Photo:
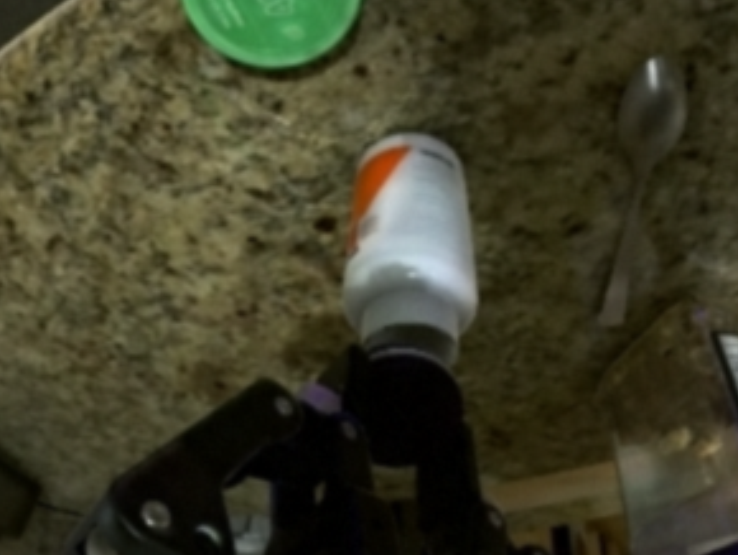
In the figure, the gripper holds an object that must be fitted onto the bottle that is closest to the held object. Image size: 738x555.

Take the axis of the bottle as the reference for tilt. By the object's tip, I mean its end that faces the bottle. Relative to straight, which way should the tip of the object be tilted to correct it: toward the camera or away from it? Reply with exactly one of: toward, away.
toward
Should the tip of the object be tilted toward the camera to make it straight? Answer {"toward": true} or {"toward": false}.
{"toward": true}
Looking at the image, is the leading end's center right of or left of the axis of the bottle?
left
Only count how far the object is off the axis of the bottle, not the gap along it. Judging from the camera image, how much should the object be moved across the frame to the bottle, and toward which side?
4 mm toward the right
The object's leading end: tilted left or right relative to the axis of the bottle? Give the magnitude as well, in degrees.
left, 8°
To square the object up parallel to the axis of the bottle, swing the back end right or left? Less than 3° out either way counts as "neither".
left
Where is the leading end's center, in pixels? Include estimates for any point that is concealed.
(396, 396)
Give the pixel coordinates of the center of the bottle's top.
(409, 353)
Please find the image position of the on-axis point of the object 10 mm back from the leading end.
(400, 411)
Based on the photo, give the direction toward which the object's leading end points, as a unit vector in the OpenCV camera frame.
[-0.10, -0.25, 0.96]
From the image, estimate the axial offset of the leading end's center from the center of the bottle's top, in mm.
18 mm
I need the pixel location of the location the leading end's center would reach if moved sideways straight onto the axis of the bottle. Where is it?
(409, 396)
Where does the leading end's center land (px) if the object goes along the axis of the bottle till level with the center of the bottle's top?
(397, 353)
